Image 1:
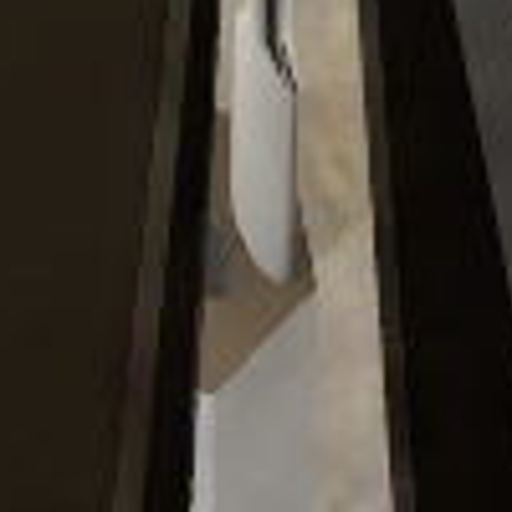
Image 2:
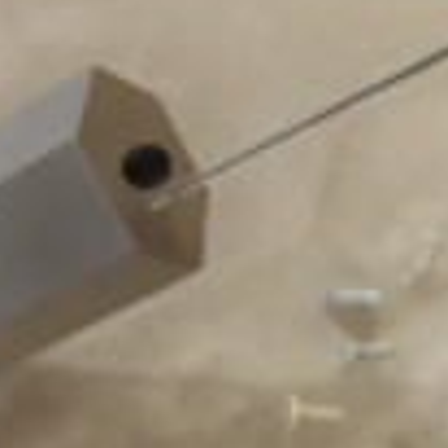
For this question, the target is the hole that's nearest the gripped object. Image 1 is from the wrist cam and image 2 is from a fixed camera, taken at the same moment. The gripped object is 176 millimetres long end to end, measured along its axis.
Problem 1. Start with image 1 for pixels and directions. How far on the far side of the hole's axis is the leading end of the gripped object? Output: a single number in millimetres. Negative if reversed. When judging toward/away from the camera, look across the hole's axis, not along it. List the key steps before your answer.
Image 1: leading end at (259, 261), hole at (187, 235)
Image 2: leading end at (146, 207), hole at (147, 166)
Let g be the gap along the axis, d the offset away from image 1's camera, and s the offset to the right in image 1
s ≈ 4.9 mm
In image 1 it looks -1.6 mm out along the axis: 0.37 g + 0.93 d - 0.03 s = -1.6
In image 2 it looks -1.6 mm out along the axis: 0.89 g + 0.36 d - 0.29 s = -1.6
Solving: g = 0.5 mm, d = -1.8 mm
Final answer: -1.8
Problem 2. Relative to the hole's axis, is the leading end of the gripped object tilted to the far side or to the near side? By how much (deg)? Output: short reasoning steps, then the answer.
If it were straight, the gripped object would be seen about 21° from end-on
It's seen about 21° from end-on
Its back end leans 21 - 21 = 0°
Final answer: 0°
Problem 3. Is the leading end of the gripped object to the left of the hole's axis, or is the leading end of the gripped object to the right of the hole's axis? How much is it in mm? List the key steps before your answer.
Leading end at (259, 261), hole at (187, 235)
Gap along the axis ≈ 0.5 mm
Pushed straight in, it lands at (259, 265)
Its miss has a component of 72.1 px right
Scale that way ≈ 14.68 px/mm
Offset = 72.1 / 14.68 = 4.9 mm
Final answer: 4.9 mm right
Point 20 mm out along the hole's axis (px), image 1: (183, 92)
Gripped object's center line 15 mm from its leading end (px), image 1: (263, 157)
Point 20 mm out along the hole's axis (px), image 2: (355, 53)
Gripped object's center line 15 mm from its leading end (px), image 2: (305, 123)
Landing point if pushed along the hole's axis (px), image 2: (141, 210)
